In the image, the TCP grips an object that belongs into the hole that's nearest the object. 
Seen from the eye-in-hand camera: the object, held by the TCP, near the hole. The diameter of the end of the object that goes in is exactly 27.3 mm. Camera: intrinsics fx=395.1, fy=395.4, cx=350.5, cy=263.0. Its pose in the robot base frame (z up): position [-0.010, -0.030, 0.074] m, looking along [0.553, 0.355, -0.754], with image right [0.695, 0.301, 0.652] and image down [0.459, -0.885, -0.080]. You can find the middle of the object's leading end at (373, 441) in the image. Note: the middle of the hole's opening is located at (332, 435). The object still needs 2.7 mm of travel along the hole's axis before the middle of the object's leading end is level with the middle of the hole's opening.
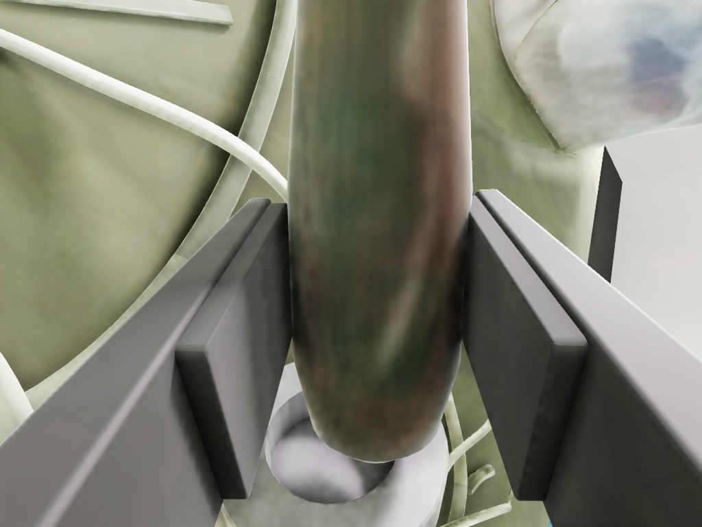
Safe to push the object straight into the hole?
No. Tilt the object's rear end 15° towards the camera, pivoting on its leading end. Move the object 9.0 mm left and 3.4 mm away from the camera. Then slide it straight in.
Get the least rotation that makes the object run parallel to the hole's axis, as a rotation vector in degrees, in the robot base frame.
[10, 4, 10]
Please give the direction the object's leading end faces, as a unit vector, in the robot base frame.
[0.60, -0.75, -0.29]
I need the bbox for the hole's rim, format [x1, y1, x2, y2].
[264, 383, 398, 503]
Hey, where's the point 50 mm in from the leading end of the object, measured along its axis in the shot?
(378, 204)
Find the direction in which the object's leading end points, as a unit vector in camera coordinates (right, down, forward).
[0.00, 0.96, 0.28]
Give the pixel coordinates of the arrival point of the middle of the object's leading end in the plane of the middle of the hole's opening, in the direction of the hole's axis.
(373, 449)
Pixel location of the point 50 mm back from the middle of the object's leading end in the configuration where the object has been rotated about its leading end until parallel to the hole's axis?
(383, 227)
